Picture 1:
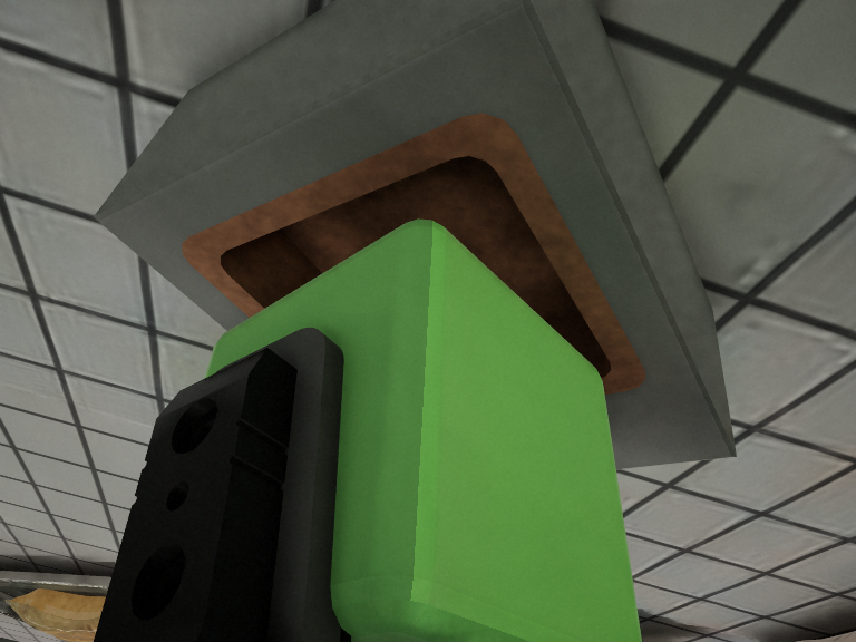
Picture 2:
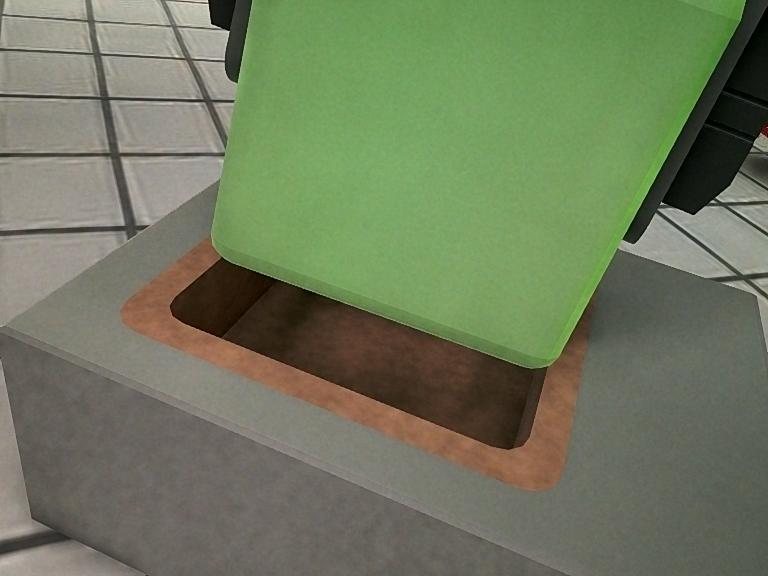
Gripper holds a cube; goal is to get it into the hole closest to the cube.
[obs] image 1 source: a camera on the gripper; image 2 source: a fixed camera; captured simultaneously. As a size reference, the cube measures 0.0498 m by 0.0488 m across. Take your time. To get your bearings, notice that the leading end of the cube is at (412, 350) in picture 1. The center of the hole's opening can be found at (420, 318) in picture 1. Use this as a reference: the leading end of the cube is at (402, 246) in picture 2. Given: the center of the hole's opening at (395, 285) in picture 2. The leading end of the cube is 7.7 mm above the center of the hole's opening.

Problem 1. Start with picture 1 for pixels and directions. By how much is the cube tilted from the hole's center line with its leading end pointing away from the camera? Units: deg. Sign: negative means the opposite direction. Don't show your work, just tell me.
0
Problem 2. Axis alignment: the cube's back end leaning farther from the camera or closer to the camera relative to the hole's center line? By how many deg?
0 deg
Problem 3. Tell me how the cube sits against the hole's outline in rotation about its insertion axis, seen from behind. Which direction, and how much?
Counterclockwise, 9 degrees
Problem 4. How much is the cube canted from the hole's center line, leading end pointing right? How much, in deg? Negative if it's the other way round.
-7
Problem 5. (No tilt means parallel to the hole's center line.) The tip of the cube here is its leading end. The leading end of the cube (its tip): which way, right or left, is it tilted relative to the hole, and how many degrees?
Left, 7°
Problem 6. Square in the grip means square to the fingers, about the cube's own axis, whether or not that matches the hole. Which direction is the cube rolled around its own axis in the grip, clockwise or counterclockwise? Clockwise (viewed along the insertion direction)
counterclockwise
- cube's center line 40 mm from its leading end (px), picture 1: (394, 592)
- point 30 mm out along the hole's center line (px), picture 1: (386, 467)
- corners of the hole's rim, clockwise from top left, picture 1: (209, 257), (482, 146), (618, 376), (383, 419)
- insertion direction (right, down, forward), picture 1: [0.16, -0.76, 0.63]
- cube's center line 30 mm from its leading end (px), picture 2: (465, 67)
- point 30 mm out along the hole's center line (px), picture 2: (434, 118)
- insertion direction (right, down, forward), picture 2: [-0.18, 0.80, 0.57]
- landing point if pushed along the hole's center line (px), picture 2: (394, 284)
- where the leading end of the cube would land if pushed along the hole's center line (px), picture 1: (419, 317)
